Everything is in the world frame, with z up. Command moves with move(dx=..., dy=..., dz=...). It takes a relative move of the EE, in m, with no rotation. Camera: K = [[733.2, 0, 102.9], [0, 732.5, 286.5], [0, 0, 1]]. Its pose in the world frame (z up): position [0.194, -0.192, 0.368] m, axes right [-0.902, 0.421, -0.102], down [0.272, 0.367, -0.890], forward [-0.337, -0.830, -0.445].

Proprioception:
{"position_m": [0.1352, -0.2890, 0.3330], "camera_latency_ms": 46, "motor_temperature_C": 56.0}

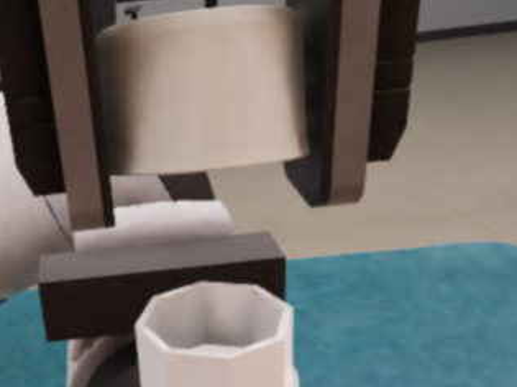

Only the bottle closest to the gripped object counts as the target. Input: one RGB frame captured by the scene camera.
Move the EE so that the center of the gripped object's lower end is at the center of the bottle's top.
move(dx=0.0021, dy=0.0045, dz=-0.0250)
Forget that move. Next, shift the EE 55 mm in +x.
move(dx=0.0550, dy=0.0000, dz=0.0000)
